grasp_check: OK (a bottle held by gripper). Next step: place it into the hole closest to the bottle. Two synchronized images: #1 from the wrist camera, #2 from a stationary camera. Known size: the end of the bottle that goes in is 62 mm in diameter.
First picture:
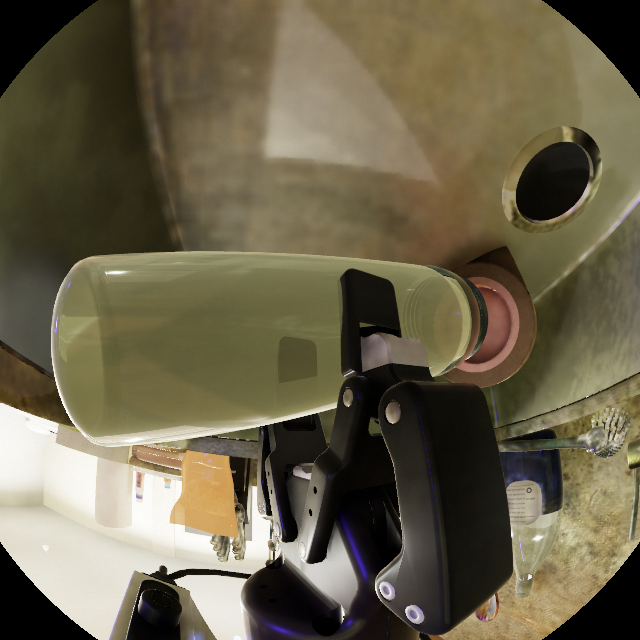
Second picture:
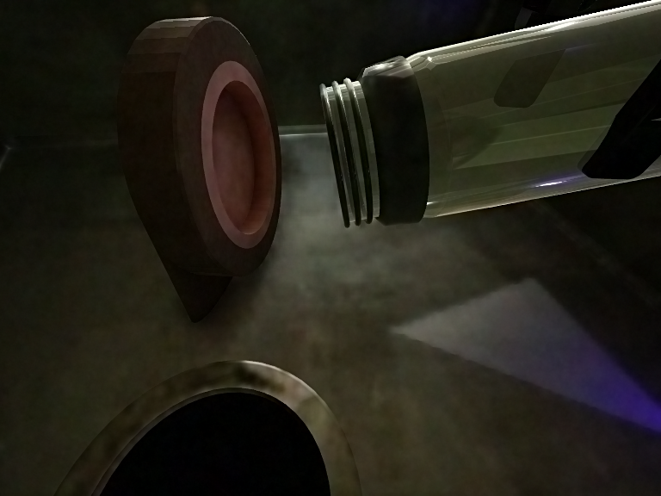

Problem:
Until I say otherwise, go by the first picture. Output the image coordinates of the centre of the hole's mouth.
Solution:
(474,323)

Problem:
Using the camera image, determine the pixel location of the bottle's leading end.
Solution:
(449,318)

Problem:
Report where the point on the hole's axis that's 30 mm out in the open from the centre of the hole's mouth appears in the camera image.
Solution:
(460,319)

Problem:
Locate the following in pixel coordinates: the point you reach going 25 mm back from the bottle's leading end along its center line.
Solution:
(429,320)

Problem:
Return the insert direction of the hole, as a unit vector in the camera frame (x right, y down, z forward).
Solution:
[0.78, 0.11, 0.61]

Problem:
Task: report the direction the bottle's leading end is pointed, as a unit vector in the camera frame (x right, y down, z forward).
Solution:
[0.86, -0.06, 0.50]

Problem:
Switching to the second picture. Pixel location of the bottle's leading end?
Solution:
(332,161)

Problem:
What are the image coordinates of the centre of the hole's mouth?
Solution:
(249,163)

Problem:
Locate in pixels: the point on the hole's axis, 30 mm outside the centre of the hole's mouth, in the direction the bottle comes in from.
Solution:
(315,163)

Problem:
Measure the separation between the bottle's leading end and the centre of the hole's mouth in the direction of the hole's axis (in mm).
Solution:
37

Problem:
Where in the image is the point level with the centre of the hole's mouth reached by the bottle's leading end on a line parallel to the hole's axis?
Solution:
(254,161)

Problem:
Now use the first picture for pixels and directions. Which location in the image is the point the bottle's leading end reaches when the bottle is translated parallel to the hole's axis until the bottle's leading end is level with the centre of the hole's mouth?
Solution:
(467,323)

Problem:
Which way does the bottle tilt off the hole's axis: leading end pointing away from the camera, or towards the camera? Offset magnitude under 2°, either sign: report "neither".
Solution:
Towards

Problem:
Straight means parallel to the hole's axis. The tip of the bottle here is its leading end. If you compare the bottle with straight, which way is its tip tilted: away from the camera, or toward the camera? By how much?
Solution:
Toward the camera, 4.8 degrees

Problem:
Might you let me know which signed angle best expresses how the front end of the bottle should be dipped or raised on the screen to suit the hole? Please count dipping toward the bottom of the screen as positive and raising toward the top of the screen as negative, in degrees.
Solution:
+11.8°

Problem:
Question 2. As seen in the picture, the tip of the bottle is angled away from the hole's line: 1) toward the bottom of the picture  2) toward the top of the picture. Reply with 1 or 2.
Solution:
2

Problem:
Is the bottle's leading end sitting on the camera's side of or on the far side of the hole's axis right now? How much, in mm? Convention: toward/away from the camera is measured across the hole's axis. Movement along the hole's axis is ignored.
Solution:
6 mm to the far side

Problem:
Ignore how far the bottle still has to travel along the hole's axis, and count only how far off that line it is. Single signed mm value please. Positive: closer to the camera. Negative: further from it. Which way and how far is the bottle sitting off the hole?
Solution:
-6

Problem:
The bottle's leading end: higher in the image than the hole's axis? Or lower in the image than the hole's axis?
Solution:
Lower

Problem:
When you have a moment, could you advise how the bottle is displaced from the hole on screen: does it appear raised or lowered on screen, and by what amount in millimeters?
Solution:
Lowered, 2 mm
